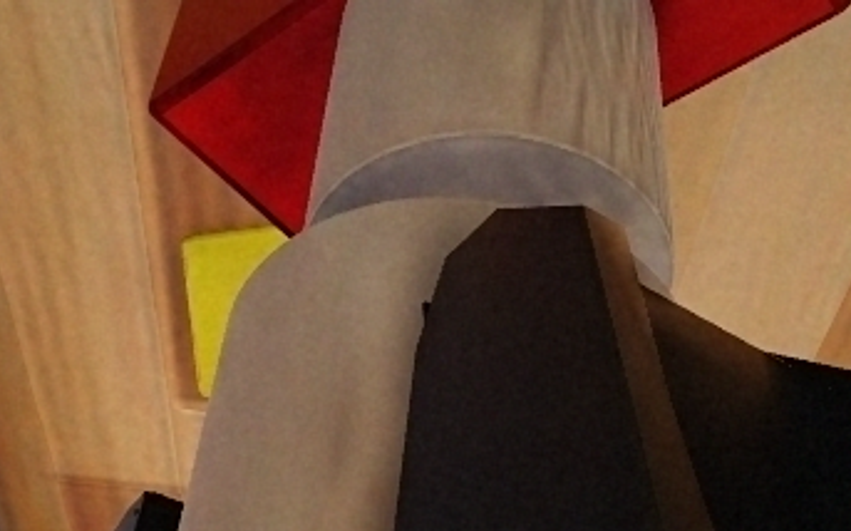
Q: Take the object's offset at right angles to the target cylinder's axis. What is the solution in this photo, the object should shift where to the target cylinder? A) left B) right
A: B

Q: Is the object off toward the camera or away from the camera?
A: toward the camera

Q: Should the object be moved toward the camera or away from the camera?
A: away from the camera

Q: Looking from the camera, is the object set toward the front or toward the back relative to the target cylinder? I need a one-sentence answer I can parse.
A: It is set toward the front.
